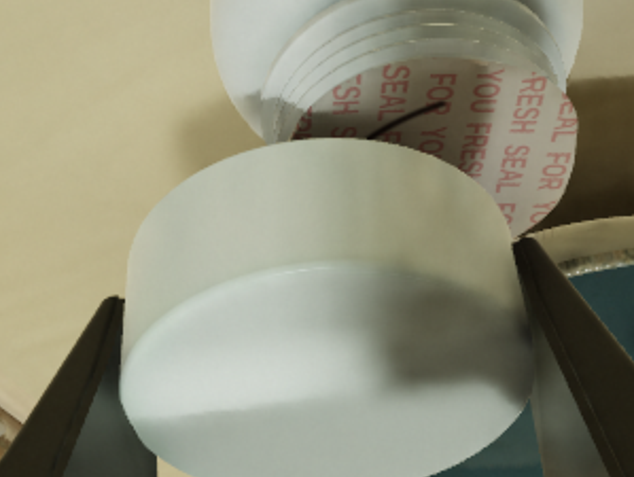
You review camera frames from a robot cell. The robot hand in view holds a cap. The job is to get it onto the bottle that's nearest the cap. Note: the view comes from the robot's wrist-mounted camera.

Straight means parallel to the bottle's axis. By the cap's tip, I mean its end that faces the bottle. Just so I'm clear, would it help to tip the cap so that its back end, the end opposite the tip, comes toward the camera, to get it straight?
No
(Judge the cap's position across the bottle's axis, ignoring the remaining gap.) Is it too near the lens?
No
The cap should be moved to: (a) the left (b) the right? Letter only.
b
